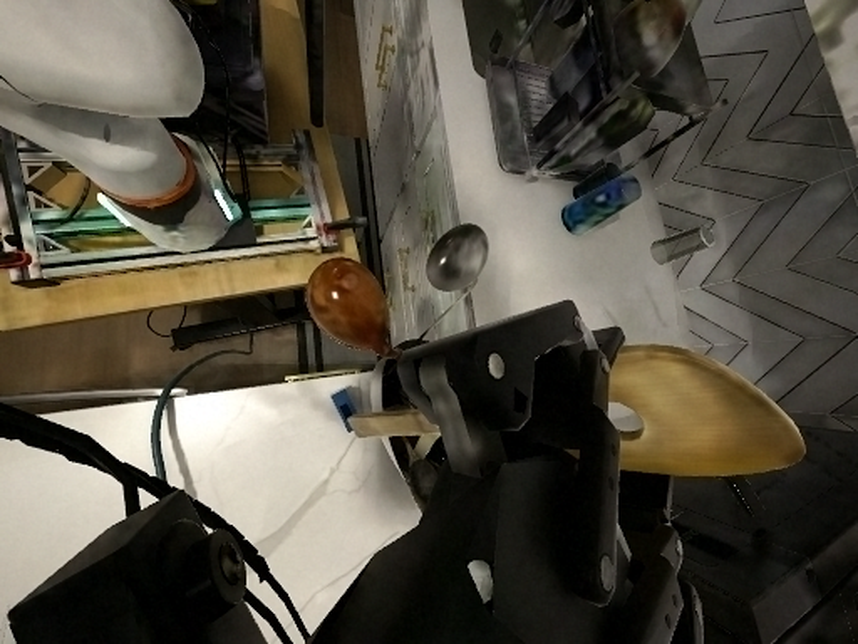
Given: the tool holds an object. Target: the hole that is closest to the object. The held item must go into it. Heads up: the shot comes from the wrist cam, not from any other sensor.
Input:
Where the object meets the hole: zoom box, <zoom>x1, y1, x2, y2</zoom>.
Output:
<zoom>300, 330, 470, 500</zoom>
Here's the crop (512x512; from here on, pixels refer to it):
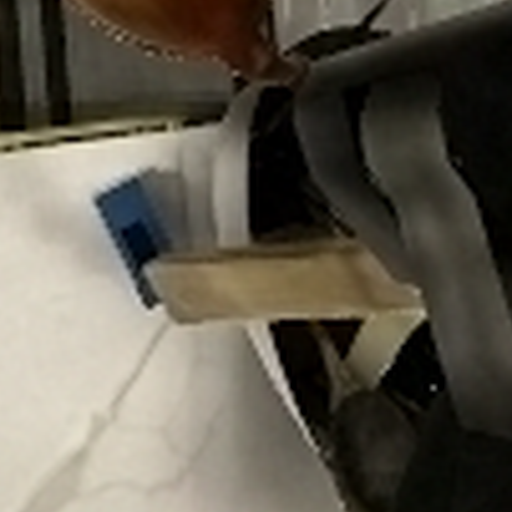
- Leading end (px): (165, 288)
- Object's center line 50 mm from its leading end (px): (237, 283)
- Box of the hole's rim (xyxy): [119, 218, 167, 282]
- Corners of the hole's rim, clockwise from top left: (119, 230), (142, 218), (167, 269), (145, 282)
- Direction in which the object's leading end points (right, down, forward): [-0.64, 0.29, 0.71]
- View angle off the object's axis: 26.2°
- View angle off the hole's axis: 8.4°
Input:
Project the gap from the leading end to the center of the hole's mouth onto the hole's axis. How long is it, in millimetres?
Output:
Can't tell exactly when looking along the axis: probably 83 to 128 mm. A look from the side would help.
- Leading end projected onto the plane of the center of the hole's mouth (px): (144, 250)
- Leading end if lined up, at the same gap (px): (165, 287)
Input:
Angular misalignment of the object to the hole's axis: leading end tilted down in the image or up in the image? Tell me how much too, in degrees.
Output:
Down, 9.2°
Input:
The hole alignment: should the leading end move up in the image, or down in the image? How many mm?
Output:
Can't tell exactly from this view: probably between 4 mm up and 6 mm down. A closer look or another angle would help.
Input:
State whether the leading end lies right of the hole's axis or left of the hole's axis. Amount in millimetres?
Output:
Unclear from this view: probably between 7 mm left and 3 mm right. I'd look again from closer, or from another side.
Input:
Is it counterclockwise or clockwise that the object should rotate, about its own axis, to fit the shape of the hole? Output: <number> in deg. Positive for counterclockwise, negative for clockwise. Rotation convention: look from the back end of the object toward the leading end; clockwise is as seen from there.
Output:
-4.3
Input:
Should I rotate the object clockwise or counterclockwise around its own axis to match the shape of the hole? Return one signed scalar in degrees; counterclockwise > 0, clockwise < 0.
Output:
-4.3
